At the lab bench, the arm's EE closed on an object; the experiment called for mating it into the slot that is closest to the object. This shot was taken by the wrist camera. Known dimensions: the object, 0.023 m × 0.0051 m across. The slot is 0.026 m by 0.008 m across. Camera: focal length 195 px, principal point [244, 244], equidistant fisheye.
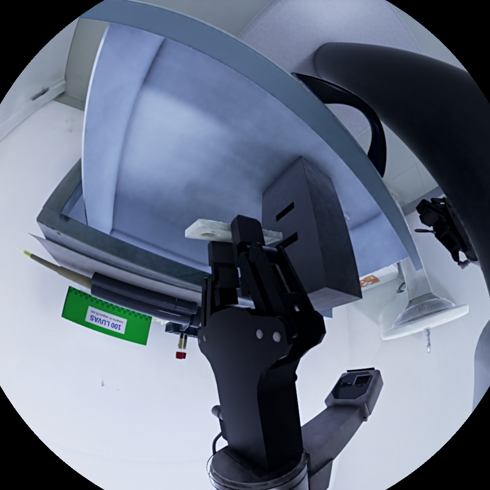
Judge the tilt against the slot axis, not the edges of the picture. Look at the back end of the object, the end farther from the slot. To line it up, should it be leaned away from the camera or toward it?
Away
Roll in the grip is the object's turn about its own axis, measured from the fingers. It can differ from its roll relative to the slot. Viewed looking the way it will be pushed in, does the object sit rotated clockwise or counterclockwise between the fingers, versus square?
clockwise
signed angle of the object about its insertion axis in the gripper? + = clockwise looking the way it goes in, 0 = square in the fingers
+11°
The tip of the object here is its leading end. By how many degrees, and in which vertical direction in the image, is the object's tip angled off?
11° up
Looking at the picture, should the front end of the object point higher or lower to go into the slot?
lower
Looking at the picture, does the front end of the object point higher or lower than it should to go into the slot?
higher
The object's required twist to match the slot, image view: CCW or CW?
CCW
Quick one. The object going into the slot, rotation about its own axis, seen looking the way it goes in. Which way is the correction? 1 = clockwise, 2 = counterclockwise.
2
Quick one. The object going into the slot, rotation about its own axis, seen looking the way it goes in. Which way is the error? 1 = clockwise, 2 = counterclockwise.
1
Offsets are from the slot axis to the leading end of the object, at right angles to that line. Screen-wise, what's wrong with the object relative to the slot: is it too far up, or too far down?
It's too far down on the screen.
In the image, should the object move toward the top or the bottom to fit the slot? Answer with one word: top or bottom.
top
